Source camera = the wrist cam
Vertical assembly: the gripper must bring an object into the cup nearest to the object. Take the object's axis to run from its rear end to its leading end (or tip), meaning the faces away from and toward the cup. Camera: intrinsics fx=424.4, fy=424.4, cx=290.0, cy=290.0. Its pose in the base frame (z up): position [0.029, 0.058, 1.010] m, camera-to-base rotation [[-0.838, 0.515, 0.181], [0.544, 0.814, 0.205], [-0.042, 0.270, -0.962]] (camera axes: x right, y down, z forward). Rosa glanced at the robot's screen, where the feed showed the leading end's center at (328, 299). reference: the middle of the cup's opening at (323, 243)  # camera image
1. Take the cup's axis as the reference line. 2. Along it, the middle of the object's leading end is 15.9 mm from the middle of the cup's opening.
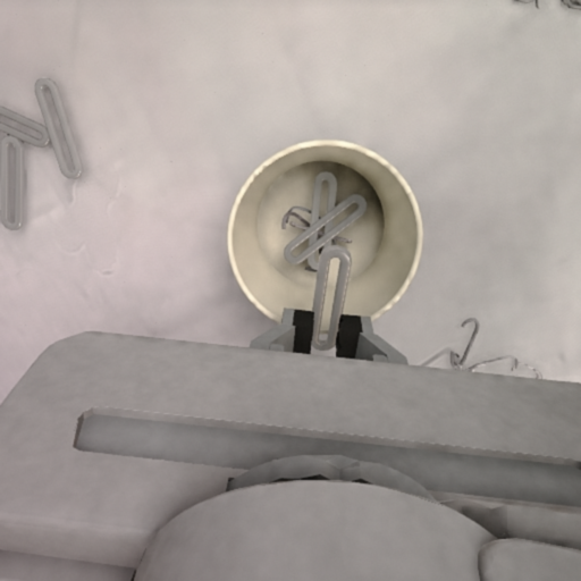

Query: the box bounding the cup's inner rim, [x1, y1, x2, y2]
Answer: [232, 145, 417, 329]
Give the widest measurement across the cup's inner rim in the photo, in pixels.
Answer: 186 px
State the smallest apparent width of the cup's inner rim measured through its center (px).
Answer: 183 px
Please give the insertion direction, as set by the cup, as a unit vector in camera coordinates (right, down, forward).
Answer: [0.04, -0.27, 0.96]
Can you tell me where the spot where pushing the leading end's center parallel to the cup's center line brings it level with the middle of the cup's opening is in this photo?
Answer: (327, 290)
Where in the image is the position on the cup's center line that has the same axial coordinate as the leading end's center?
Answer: (324, 248)
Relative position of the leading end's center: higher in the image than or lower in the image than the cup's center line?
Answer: Lower
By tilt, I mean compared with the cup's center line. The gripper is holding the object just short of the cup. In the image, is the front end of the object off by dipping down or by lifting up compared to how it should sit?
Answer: up
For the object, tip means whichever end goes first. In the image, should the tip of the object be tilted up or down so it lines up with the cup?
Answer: down
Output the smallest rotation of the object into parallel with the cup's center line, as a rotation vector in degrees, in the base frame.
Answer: [16, -13, 0]
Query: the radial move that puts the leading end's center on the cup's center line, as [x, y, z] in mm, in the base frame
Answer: [-11.2, -21.4, 0.0]
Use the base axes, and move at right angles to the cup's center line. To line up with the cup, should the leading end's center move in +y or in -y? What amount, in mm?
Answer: -y, 21 mm
